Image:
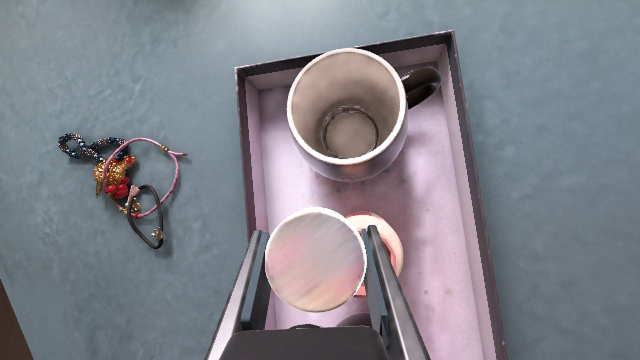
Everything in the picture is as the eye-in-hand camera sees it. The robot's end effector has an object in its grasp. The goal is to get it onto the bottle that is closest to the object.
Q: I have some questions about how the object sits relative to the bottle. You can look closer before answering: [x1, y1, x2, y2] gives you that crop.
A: [230, 100, 490, 360]
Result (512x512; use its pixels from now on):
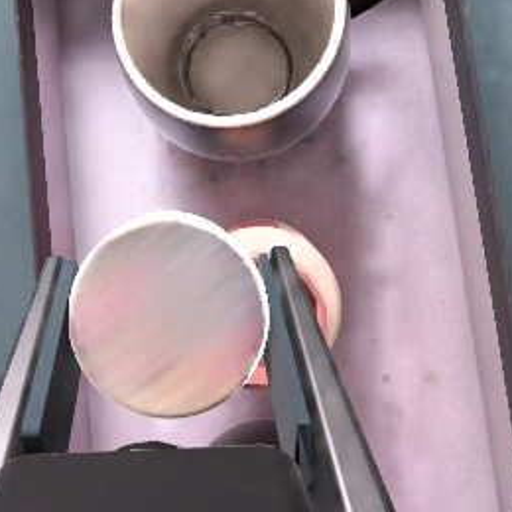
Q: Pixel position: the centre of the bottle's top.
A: (260, 323)
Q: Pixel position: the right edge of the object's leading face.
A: (257, 298)
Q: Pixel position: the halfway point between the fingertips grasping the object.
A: (169, 290)
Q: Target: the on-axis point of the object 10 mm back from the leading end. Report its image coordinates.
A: (169, 307)
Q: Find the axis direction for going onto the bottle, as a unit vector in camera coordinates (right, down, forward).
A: [0.16, 0.07, 0.98]
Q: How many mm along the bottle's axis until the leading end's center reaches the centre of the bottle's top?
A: Hard to tell from nearly end-on: probably 10 to 27 mm. A look from the side would help.
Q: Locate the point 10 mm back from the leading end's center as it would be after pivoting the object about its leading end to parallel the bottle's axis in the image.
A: (161, 306)
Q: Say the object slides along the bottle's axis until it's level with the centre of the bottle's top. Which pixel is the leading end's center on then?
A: (182, 285)
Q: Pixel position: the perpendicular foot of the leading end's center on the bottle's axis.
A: (259, 343)
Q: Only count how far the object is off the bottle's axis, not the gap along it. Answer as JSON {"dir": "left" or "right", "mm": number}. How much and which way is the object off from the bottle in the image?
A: {"dir": "left", "mm": 20.8}
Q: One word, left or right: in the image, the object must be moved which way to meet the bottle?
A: right
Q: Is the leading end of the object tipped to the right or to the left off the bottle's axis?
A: left
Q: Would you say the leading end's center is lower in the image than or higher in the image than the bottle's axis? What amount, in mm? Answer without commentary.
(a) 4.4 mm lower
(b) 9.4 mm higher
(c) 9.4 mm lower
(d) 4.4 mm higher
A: b
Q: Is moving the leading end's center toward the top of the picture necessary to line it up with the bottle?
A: no
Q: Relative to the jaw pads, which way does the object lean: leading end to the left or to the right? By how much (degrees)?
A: 0.1° left
